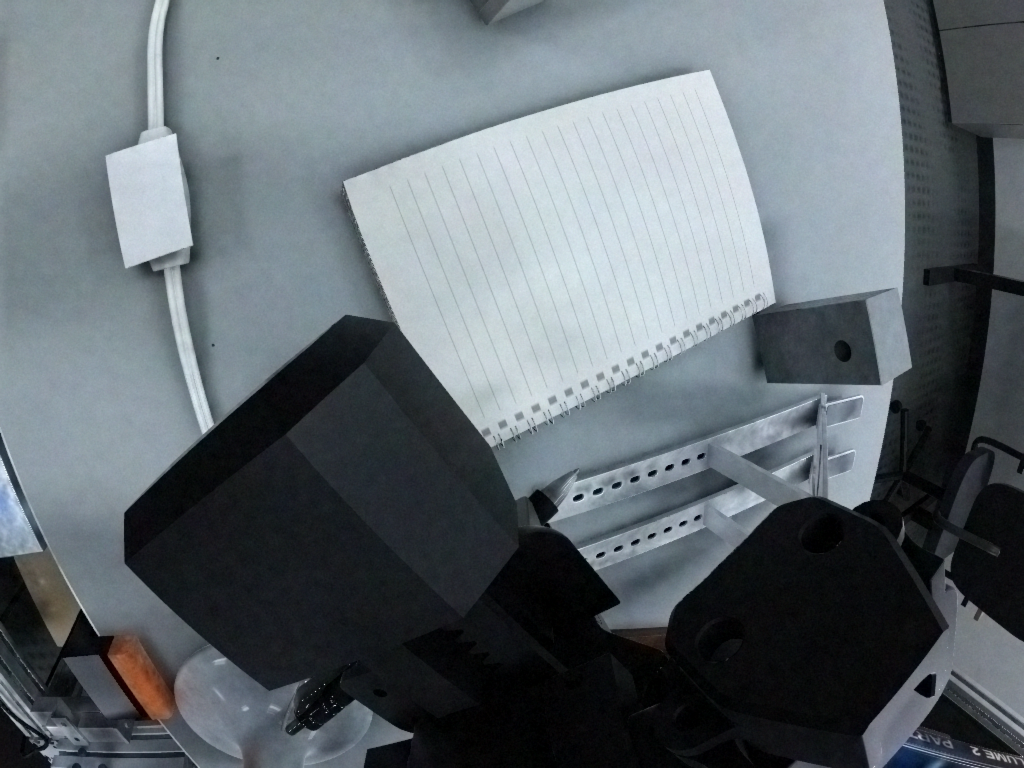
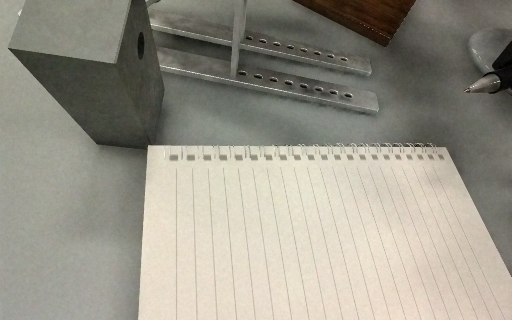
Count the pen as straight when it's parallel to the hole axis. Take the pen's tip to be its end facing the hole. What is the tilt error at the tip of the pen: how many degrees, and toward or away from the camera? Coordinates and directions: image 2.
9.7° toward the camera
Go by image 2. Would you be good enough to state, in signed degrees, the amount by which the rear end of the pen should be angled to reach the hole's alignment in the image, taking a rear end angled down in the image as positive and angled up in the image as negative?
+21.8°
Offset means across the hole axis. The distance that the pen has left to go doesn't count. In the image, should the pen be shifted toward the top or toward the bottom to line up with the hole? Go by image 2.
Toward the bottom
